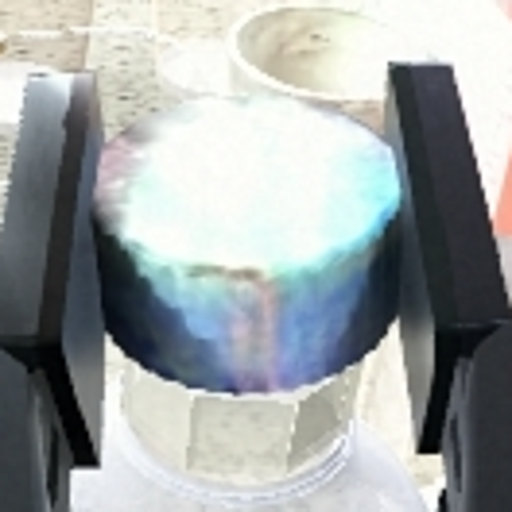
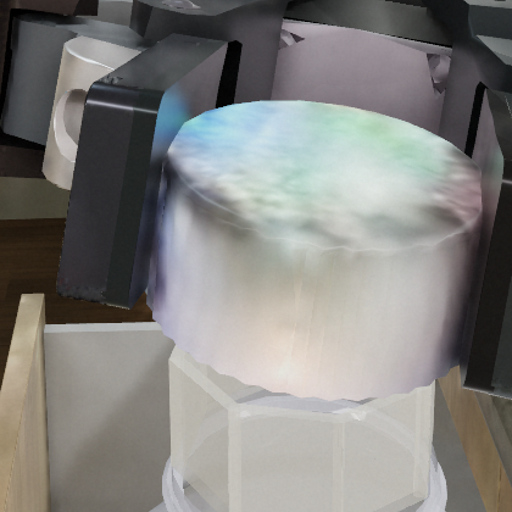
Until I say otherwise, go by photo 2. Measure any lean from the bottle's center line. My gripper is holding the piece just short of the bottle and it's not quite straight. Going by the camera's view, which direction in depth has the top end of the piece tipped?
Toward the camera

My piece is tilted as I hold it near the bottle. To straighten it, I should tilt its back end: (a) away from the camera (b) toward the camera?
a

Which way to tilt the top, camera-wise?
Away from the camera.

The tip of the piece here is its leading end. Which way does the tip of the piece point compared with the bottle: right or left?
Left

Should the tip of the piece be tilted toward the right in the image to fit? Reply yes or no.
yes

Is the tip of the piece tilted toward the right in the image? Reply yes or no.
no
